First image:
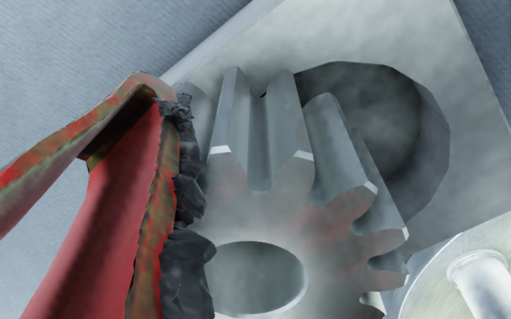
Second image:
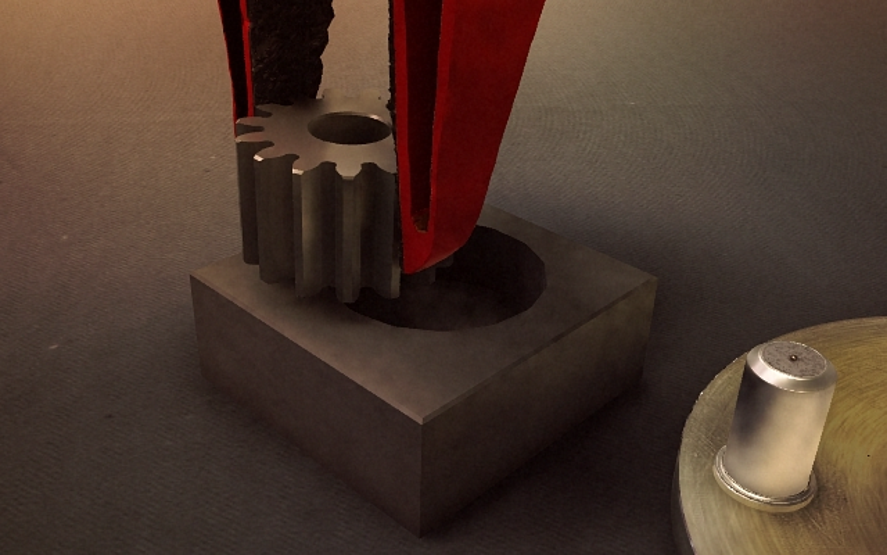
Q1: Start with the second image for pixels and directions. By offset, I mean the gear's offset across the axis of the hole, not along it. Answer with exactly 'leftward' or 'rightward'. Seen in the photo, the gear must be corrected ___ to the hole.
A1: rightward
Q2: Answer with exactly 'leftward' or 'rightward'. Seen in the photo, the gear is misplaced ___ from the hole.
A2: leftward
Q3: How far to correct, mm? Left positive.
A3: -17.5 mm
